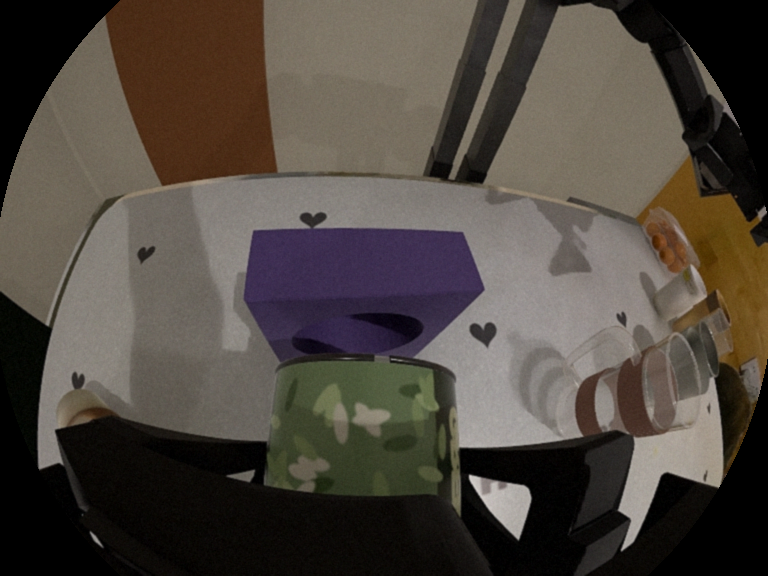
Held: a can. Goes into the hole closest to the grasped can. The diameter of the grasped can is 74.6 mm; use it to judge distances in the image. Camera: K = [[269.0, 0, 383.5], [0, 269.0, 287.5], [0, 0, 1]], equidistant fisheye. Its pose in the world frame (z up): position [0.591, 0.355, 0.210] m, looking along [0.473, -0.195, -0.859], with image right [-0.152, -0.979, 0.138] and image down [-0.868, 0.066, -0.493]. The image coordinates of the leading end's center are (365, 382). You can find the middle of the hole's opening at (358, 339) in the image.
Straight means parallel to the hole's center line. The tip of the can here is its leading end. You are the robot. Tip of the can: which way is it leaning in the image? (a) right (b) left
a

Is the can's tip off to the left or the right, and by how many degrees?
The right, 9.5°

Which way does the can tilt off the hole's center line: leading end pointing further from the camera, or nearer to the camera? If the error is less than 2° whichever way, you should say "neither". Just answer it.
further

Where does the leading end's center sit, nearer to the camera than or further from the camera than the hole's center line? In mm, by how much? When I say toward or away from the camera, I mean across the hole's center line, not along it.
nearer, 33 mm

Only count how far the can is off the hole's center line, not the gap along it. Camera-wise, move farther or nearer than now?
Farther

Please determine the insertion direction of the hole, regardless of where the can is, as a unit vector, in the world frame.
[1.00, 0.00, 0.00]

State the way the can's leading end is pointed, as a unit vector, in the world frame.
[0.98, -0.17, -0.07]

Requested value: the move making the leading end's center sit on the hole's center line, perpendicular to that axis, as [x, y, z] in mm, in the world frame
[0.0, -2.3, -33.2]

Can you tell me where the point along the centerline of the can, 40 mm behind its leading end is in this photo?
(362, 478)

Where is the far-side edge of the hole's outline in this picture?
(360, 356)

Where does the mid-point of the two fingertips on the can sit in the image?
(362, 464)

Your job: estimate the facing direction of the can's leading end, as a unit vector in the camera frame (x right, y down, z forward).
[0.01, -0.83, 0.56]

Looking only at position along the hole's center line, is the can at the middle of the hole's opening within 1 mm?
no

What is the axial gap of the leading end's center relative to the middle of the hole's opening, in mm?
30 mm

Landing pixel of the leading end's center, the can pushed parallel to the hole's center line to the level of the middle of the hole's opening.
(356, 317)
